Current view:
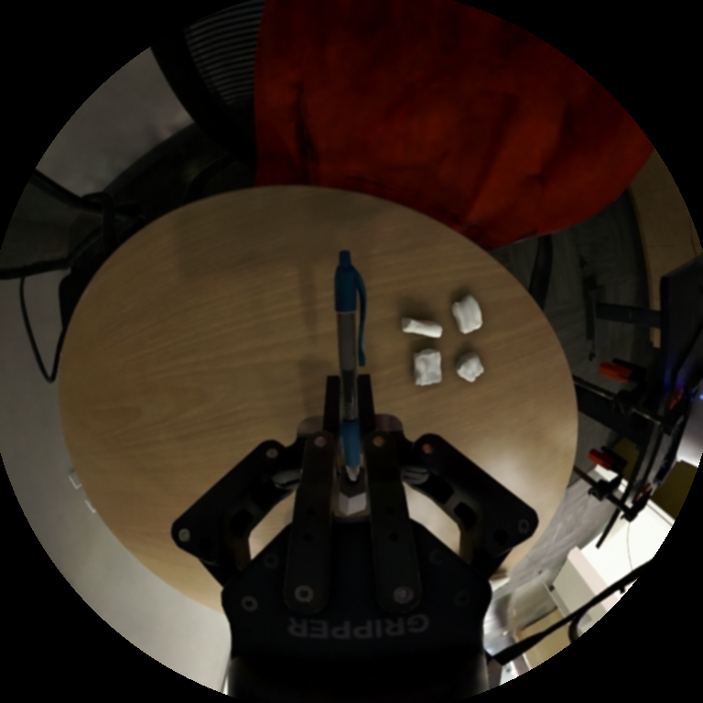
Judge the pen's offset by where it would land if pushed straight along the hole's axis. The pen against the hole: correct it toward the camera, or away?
away

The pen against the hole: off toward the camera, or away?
toward the camera

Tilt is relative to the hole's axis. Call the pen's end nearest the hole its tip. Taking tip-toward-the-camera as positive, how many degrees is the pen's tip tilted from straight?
14 degrees

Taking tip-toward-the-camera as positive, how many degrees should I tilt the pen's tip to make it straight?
-14 degrees

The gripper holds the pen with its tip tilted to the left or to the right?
The tip is tilted to the right.
